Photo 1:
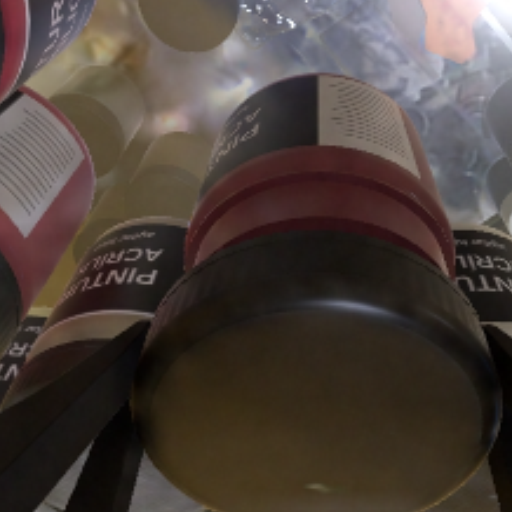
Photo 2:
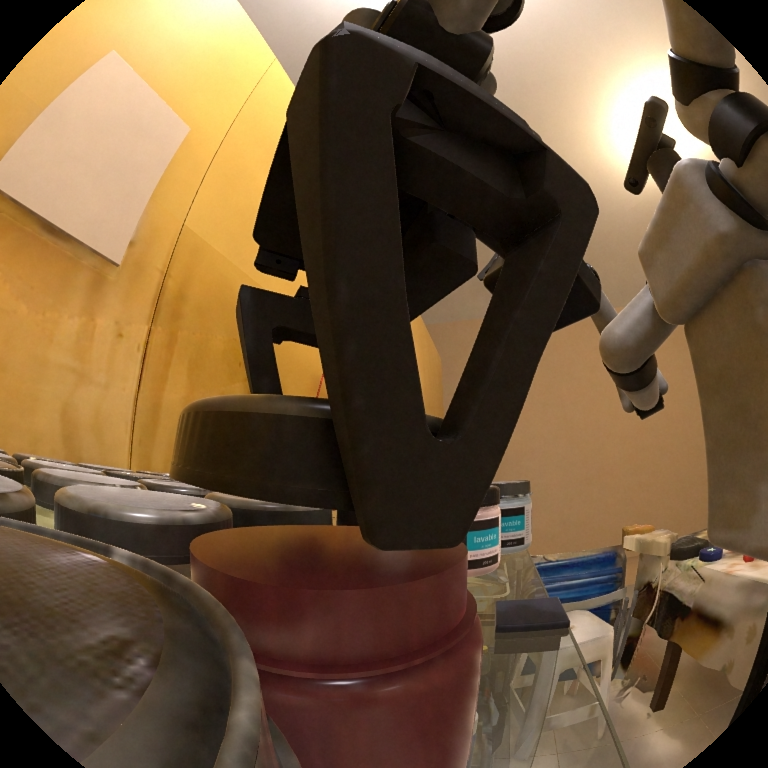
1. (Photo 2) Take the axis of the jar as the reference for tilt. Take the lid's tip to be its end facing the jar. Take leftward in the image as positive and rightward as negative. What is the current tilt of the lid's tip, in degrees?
4°

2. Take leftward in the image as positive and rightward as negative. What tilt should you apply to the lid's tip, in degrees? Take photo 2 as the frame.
-4°

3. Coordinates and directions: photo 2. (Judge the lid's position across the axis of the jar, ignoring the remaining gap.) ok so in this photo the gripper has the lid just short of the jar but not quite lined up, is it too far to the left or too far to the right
too far to the left

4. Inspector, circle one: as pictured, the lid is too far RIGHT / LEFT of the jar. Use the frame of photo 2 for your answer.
Left

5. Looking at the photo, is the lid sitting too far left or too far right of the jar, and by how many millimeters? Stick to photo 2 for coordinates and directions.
Too far left, 1 mm
